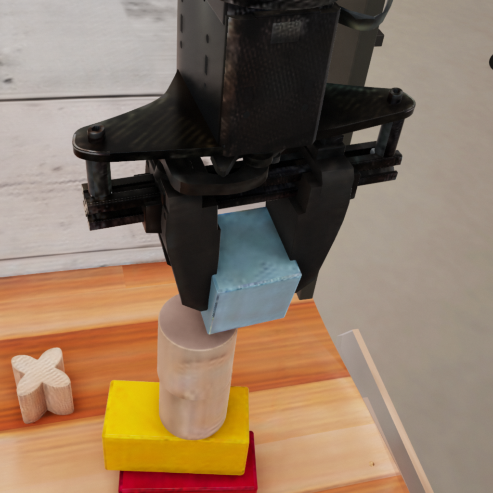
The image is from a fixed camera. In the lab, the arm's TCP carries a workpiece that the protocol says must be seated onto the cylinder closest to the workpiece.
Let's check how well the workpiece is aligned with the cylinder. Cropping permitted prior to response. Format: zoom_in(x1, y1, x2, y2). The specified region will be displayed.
zoom_in(120, 170, 340, 390)
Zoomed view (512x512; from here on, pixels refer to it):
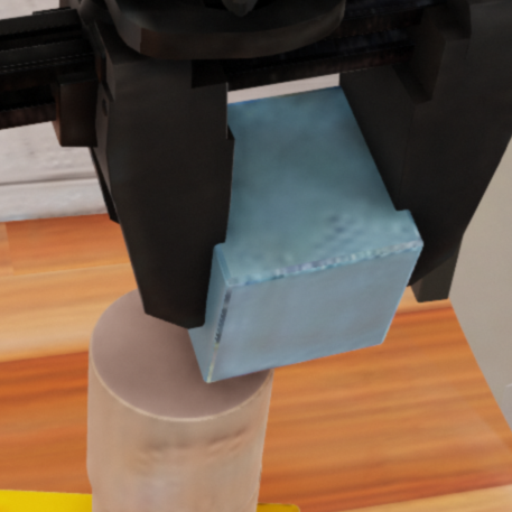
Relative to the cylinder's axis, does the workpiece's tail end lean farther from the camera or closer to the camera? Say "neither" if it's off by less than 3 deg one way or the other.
Closer
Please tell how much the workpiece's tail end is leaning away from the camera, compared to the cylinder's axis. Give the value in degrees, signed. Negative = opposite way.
-11
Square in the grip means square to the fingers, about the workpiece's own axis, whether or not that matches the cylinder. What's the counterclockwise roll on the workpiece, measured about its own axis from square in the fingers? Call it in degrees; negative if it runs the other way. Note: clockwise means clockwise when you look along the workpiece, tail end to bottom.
-1
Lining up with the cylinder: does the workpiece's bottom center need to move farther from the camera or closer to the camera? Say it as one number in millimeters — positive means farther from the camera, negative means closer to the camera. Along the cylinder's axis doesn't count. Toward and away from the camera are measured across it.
-7.6
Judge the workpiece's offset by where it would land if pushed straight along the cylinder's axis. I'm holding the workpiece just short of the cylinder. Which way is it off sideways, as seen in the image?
Right.
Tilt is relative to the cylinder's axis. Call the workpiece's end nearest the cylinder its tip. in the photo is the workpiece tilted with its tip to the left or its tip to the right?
left
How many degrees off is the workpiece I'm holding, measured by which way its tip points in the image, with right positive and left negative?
-3°
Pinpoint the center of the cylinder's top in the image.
(183, 346)
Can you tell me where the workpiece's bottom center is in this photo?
(266, 283)
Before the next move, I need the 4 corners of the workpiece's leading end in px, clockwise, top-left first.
(151, 221), (323, 190), (384, 347), (204, 386)
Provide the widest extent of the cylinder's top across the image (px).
186 px
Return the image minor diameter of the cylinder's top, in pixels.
141 px
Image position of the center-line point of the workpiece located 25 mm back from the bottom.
(289, 190)
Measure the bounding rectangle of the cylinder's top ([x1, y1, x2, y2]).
[89, 278, 275, 419]
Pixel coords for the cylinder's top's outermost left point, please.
(88, 336)
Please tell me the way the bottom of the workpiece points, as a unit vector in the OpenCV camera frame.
[-0.15, 0.59, 0.80]
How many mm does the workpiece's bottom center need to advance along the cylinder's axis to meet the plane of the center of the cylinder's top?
8.0 mm
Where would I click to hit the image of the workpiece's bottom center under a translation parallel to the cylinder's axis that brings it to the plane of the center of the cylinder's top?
(262, 317)
